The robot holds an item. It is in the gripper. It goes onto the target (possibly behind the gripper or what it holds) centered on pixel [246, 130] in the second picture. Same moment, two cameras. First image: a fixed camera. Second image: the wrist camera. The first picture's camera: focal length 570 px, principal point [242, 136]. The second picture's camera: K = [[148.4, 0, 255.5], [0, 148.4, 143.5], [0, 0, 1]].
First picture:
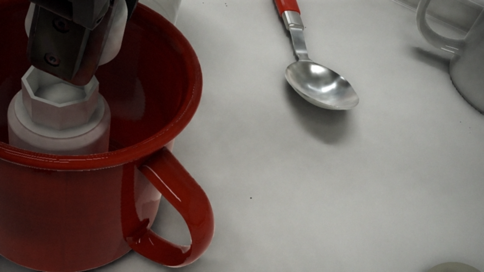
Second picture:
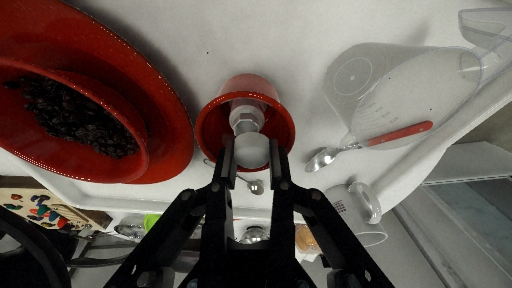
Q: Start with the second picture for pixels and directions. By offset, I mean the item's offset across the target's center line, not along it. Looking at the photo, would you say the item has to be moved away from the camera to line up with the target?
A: No

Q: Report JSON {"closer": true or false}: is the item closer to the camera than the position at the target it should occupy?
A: {"closer": false}

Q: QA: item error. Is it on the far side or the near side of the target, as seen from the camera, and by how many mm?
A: Far side, 2 mm

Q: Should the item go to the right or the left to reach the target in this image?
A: The left

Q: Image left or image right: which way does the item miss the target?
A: Image right

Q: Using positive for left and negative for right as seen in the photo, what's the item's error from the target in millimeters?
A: -6 mm

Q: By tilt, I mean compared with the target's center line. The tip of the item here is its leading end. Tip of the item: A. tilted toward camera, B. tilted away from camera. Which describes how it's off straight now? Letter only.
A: A

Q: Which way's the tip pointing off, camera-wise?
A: Toward the camera.
